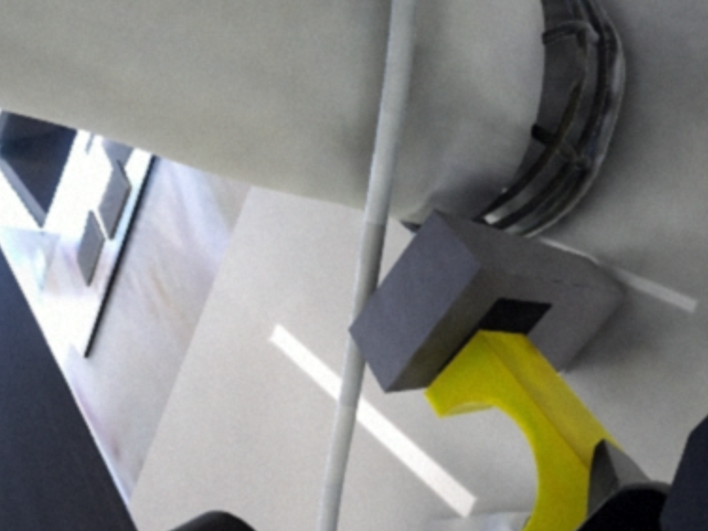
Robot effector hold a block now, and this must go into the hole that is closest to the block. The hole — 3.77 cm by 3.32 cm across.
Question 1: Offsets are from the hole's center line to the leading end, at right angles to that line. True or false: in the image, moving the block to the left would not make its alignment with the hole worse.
False
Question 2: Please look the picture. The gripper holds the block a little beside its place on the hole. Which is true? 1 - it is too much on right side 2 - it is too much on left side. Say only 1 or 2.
2
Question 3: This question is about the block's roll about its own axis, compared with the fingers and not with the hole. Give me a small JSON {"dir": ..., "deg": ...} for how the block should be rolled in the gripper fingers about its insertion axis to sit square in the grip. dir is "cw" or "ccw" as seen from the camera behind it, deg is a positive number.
{"dir": "ccw", "deg": 4}
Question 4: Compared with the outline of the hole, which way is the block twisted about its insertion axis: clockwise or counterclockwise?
It's twisted clockwise.
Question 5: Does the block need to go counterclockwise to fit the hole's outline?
Yes
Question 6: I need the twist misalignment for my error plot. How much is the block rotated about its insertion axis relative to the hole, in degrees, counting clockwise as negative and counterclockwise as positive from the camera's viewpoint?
-4°
